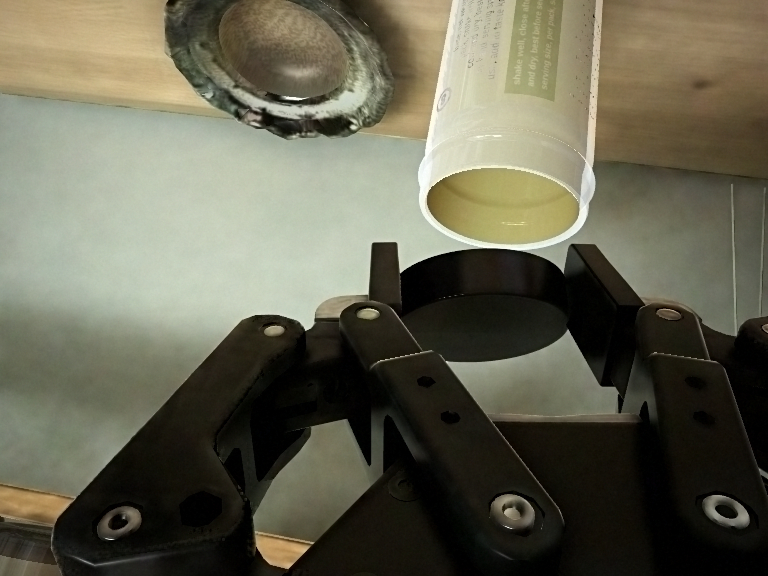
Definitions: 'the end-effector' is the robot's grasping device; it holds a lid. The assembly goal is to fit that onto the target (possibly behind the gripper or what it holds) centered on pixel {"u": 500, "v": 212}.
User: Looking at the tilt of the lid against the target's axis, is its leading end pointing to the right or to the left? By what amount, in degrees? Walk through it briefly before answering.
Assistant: Leading end at (475, 292)
10 mm back along its center line: (478, 323)
If it were straight, that would be at (471, 324)
The difference has a component of 6.6 px to the right
At about 3.56 px/mm, that's 6.6 / 3.56 = 1.9 mm
Its tail end leans asin(1.9 / 10) = 11° that way, so its leading end points to the left
=> left, 11°
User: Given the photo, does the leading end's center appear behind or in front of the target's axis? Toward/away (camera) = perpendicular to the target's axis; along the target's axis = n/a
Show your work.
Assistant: Leading end at (475, 292), target at (500, 212)
Gap along the axis ≈ 16.9 mm
Pushed straight on, it lands at (482, 240)
Its miss has a component of 30.1 px away from the viewer
Scale that way ≈ 1.7 px/mm
Offset = 30.1 / 1.7 = 17.7 mm
=> behind
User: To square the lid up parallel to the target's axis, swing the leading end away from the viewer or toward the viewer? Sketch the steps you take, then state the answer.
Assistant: If it were straight, the lid would be seen about 67° from end-on
It's seen about 64° from end-on
Its tail end leans 67 - 64 = 3° toward the viewer, so its leading end points away from the viewer
=> toward
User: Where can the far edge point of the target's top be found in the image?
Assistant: (494, 250)
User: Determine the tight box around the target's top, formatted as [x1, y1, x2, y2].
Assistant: [417, 163, 588, 250]
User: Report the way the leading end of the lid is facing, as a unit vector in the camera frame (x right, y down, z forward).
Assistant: [0.00, -0.89, 0.45]
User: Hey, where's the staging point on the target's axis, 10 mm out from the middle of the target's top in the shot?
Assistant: (496, 244)
